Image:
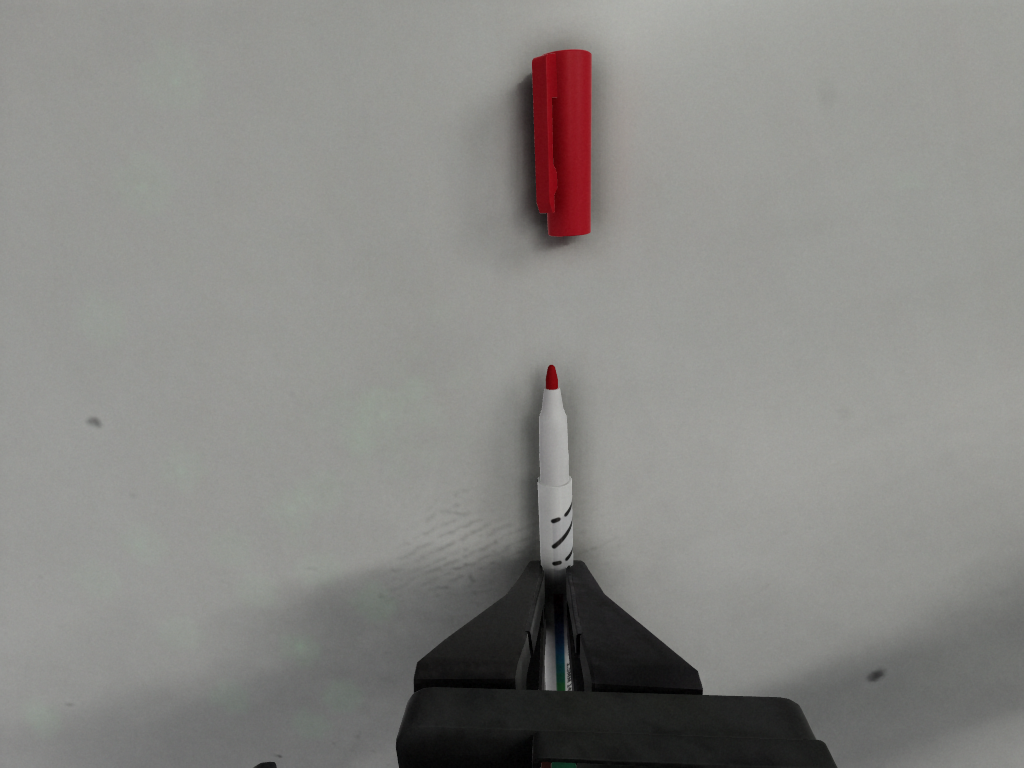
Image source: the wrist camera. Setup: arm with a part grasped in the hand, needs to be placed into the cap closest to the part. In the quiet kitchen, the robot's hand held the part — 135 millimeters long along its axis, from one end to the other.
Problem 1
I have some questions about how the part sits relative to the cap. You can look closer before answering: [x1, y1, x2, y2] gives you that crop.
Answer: [370, 130, 730, 490]
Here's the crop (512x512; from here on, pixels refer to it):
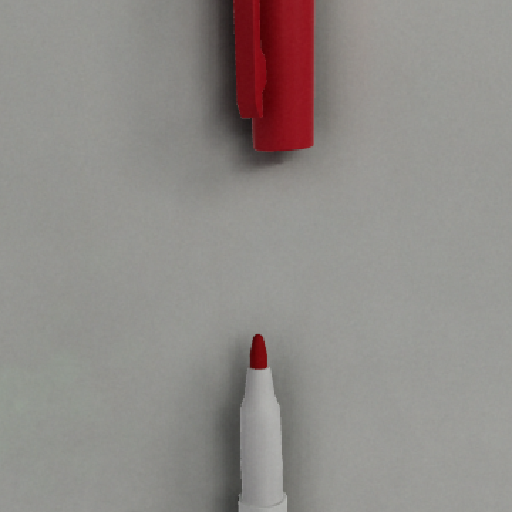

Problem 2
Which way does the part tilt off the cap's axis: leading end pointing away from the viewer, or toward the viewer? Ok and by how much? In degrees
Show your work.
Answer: Leading end at (257, 333)
30 mm back along its center line: (261, 474)
If it were straight, that would be at (263, 471)
The difference has a component of 2.9 px toward the viewer
At about 2.4 px/mm, that's 2.9 / 2.4 = 1.2 mm
Its back end leans asin(1.2 / 30) = 2° that way, so its leading end points away from the viewer
So: 2° away

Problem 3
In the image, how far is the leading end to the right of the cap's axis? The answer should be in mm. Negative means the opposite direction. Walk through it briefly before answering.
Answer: Leading end at (257, 333), cap at (283, 147)
Gap along the axis ≈ 34.2 mm
Pushed straight in, it lands at (250, 151)
Its miss has a component of 33.5 px to the left
Scale that way ≈ 5.63 px/mm
Offset = 33.5 / 5.63 = 6.0 mm
So: -6.0
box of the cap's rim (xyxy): [257, 144, 309, 151]
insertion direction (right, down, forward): [-0.07, -0.93, -0.35]
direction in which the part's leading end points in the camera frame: [-0.05, -0.95, -0.32]
